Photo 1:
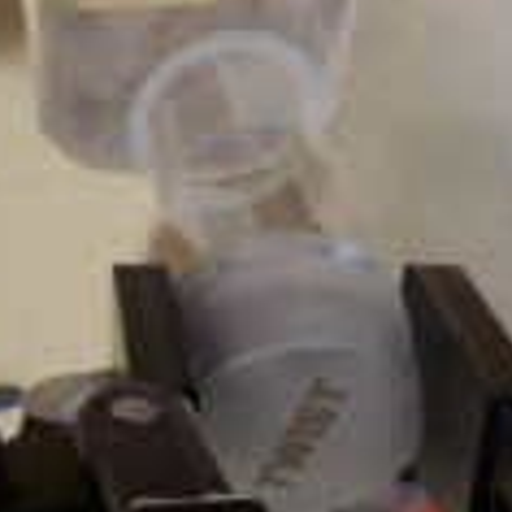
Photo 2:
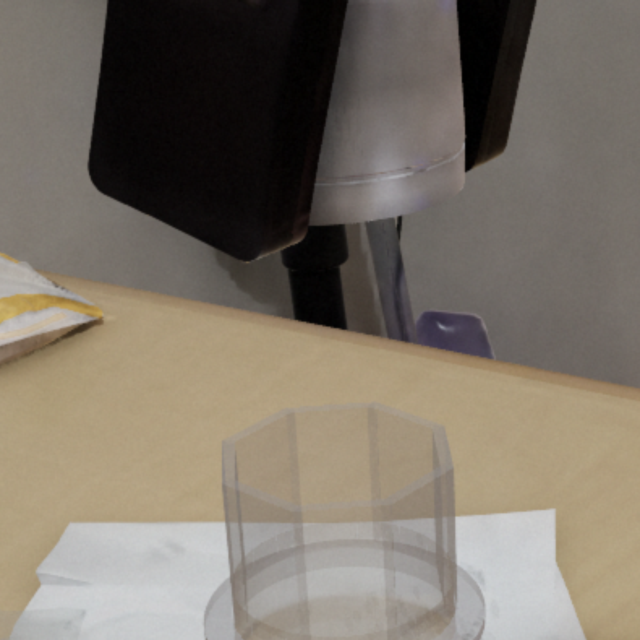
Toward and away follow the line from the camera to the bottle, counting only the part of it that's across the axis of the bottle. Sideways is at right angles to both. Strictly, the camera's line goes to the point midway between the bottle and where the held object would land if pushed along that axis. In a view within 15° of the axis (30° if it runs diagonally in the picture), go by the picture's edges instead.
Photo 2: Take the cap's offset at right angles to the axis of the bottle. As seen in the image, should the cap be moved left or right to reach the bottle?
Right

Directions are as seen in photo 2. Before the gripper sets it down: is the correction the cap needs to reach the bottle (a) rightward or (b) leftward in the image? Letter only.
a

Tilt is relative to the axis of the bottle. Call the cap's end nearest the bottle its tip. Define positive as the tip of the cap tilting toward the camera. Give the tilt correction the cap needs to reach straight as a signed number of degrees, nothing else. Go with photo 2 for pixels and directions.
-4.6

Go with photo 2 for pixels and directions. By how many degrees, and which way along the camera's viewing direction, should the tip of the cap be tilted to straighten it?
4.6° away from the camera

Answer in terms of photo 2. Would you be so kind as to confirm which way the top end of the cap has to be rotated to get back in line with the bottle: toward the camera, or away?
Toward

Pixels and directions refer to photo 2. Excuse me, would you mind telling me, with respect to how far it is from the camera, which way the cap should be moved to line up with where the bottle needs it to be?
Nearer the camera
